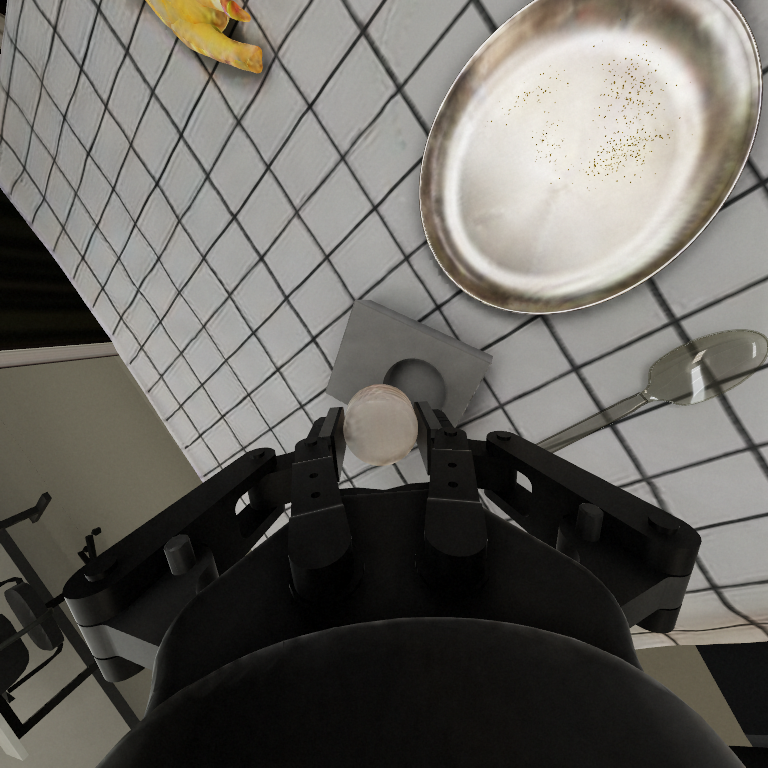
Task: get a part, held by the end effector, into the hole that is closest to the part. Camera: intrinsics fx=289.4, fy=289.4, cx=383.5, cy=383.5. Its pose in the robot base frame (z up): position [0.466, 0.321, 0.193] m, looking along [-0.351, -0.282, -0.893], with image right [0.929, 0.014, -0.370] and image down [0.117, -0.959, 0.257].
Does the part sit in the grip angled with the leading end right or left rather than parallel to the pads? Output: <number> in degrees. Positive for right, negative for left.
0

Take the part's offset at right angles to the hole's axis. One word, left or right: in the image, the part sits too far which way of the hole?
left

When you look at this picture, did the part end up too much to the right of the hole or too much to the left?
left

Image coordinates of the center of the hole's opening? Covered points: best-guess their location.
(413, 392)

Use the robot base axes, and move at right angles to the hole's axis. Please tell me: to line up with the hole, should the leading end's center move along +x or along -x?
+x

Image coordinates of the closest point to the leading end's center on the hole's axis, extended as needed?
(397, 408)

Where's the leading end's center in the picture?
(379, 417)

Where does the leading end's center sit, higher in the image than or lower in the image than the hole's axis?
Lower

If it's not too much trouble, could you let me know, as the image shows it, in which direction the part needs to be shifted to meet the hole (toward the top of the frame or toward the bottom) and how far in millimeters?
Toward the top of the frame, 7 mm

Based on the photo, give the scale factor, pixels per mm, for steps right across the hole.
1.5

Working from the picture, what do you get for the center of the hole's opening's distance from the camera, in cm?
18.4 cm

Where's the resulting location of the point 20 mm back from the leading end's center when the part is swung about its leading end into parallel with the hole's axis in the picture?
(364, 432)

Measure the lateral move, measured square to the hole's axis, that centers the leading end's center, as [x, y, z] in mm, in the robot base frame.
[9.9, 7.1, 0.0]

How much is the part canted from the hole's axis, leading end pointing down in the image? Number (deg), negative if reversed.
-1

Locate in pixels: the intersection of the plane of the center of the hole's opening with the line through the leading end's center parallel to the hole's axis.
(398, 400)

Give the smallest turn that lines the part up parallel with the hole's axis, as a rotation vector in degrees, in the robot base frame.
[-1, -24, 0]

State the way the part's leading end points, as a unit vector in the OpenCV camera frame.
[-0.04, -0.29, 0.96]

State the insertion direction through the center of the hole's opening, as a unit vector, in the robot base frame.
[0.00, 0.00, -1.00]

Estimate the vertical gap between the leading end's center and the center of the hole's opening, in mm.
31 mm

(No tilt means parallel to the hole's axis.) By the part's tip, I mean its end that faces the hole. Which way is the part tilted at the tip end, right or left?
Left

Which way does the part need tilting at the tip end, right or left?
Right
